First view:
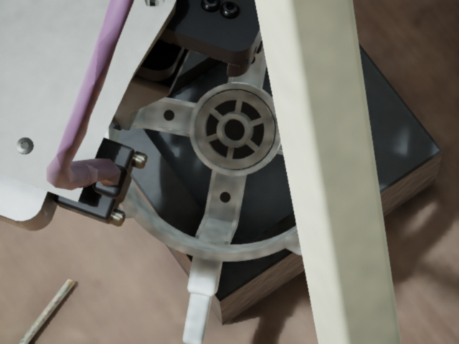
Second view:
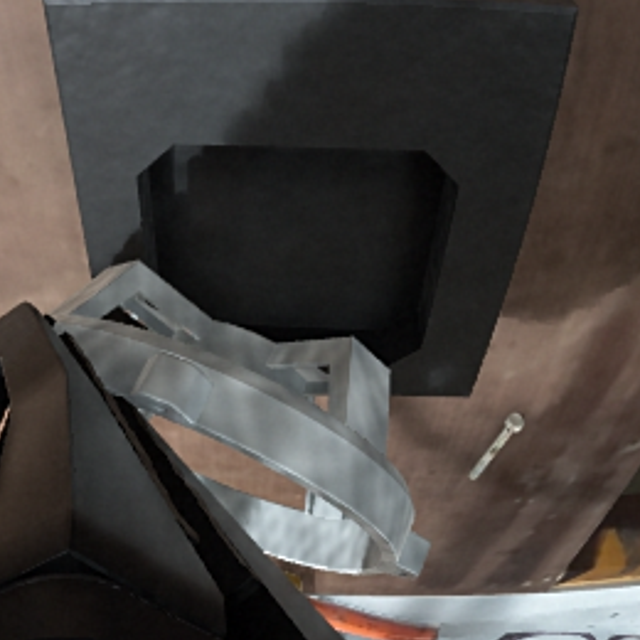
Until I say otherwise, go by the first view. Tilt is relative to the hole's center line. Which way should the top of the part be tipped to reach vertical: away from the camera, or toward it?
away
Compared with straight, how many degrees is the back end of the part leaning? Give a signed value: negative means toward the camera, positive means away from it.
-24°
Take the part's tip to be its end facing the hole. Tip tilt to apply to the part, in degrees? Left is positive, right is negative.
+8°
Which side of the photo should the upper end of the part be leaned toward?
The right.
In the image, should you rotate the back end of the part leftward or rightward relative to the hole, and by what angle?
Rightward, 8°
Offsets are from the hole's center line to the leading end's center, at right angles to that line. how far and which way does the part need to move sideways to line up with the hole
6.2 mm right
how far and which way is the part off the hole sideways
6.2 mm left
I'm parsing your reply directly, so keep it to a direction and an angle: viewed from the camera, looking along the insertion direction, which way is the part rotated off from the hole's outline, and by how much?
clockwise 2°
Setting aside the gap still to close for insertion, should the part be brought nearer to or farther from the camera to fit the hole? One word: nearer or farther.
farther
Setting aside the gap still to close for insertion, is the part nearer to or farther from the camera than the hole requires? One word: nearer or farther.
nearer
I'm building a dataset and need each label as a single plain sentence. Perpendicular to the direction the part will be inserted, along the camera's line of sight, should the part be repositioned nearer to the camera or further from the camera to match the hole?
It should be repositioned further from the camera.
